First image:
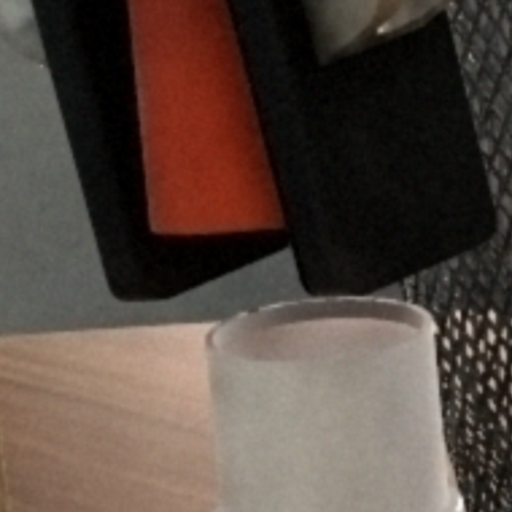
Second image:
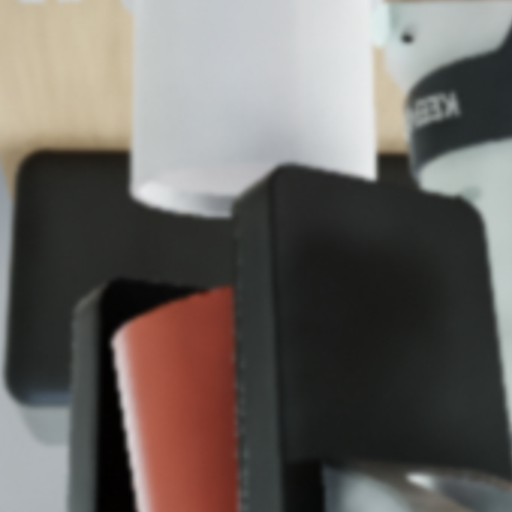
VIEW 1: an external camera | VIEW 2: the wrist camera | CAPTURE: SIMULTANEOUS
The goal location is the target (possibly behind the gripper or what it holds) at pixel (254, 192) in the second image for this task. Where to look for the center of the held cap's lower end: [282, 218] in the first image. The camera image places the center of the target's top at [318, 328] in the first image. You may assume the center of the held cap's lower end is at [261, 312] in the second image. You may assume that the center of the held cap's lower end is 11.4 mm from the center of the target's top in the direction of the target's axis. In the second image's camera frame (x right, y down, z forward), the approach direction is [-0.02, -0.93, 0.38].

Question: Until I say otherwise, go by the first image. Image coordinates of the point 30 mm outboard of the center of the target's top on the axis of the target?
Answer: [292, 39]
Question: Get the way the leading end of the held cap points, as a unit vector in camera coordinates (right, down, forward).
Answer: [0.11, 0.99, 0.10]
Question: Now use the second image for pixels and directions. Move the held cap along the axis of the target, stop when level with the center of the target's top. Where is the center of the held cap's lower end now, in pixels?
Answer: [259, 185]
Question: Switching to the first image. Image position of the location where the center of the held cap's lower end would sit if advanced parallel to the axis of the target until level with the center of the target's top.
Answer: [292, 327]
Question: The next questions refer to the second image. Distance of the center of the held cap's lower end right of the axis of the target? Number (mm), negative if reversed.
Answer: 0.5
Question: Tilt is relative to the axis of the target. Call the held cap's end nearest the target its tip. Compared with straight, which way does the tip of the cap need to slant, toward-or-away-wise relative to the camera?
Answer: Toward the camera
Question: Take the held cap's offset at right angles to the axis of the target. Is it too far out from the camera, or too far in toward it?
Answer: Too far in toward the camera, 2.9 mm.
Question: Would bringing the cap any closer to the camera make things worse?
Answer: Yes
